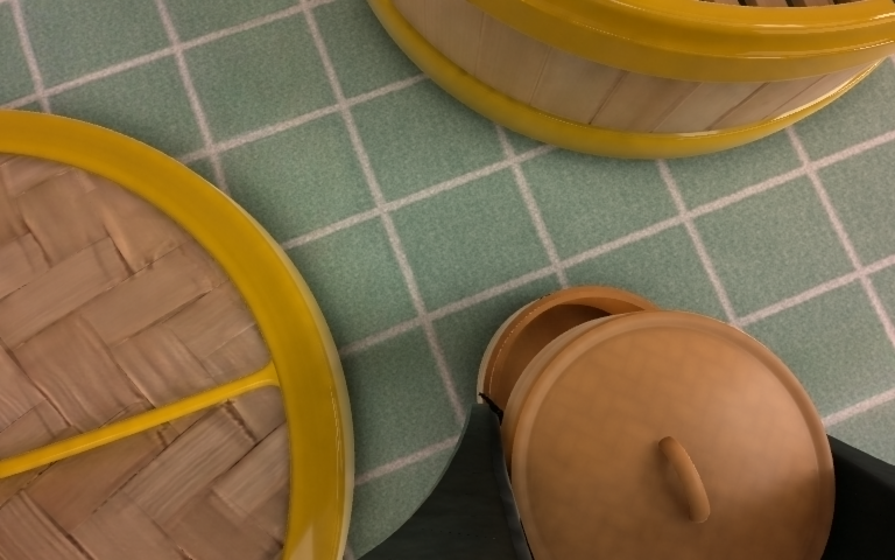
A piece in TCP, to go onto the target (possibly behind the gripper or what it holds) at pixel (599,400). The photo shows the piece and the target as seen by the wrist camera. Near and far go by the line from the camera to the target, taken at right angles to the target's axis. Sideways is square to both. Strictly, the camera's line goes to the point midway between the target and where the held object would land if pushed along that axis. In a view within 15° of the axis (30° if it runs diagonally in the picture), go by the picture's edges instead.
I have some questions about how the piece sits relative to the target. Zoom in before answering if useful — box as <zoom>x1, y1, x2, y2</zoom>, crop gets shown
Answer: <zoom>395, 60, 895, 560</zoom>
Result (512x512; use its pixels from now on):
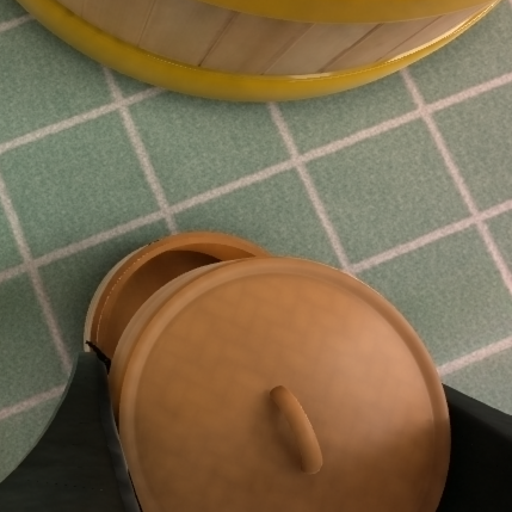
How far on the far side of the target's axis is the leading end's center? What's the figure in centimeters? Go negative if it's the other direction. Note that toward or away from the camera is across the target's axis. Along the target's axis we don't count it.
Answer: 0.53
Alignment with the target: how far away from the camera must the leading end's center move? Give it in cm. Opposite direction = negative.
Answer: -0.53
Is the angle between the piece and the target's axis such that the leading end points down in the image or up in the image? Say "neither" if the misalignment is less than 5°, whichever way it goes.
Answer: neither
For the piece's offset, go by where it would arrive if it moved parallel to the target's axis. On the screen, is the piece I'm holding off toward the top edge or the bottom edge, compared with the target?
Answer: bottom
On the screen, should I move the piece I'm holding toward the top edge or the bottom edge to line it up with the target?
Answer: top
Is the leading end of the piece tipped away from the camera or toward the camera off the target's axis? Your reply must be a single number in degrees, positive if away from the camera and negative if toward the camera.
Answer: 0.7
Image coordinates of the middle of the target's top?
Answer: (209, 348)
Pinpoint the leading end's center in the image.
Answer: (247, 402)
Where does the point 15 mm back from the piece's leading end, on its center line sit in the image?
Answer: (278, 419)
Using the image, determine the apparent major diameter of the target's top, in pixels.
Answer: 234 px
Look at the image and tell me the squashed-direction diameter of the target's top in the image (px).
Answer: 221 px
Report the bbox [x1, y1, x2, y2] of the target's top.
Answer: [96, 236, 321, 466]
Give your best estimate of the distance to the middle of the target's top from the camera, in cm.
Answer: 14.0 cm
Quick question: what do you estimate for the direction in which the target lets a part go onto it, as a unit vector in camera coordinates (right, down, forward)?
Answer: [-0.02, 0.13, 0.99]
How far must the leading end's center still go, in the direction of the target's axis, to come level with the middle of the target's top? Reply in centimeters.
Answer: 1.93 cm
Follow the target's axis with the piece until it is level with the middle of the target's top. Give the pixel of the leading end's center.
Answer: (217, 385)
